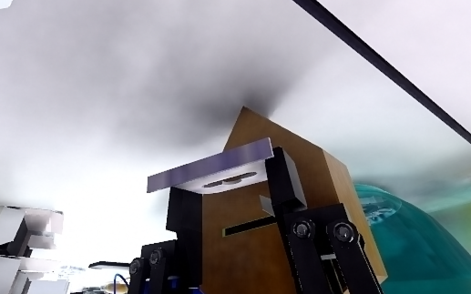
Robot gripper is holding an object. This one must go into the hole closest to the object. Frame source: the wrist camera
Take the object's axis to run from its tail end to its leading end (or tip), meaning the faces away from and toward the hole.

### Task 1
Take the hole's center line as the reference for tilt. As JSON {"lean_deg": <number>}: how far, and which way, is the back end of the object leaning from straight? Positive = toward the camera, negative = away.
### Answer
{"lean_deg": 17}

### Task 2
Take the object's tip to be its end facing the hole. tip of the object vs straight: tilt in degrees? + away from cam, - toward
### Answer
+17°

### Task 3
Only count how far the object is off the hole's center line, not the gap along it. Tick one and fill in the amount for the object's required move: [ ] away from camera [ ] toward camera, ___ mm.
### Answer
Away from camera, 1.8 mm

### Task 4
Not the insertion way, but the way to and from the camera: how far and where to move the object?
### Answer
1.8 mm farther from the camera

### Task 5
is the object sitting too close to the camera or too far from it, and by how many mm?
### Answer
too close to the camera, 1.8 mm

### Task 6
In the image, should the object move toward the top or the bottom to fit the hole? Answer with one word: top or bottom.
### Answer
bottom

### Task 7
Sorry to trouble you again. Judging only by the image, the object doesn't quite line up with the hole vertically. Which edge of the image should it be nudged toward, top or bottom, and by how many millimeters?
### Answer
Bottom, 15.0 mm

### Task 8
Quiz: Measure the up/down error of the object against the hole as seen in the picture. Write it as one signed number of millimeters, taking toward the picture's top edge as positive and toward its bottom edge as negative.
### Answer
+15.0 mm
